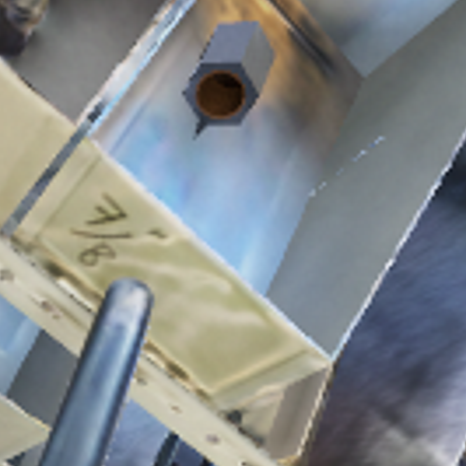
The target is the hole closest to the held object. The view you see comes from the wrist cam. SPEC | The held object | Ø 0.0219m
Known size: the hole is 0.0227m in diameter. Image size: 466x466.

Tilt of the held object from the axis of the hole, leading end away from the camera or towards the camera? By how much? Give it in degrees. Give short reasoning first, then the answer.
If it were straight, the held object would be seen about 51° from end-on
It's seen about 44° from end-on
Its back end leans 51 - 44 = 7° towards the camera, so its leading end points away from the camera
Final answer: away, 7°
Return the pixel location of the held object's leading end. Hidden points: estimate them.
x=130, y=296
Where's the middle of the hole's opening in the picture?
x=220, y=95
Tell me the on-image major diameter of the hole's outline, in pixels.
46 px
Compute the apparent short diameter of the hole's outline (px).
43 px
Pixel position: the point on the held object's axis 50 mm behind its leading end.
x=98, y=387
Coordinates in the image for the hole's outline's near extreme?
x=229, y=74
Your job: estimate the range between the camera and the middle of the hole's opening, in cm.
39.2 cm
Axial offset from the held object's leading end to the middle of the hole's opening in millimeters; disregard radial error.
Can't tell exactly at this size: about 129 to 169 mm. A closer look would help.
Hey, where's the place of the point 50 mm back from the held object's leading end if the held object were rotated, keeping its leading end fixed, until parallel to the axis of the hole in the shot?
x=87, y=393
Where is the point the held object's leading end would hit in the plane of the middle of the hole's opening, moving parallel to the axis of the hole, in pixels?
x=223, y=84
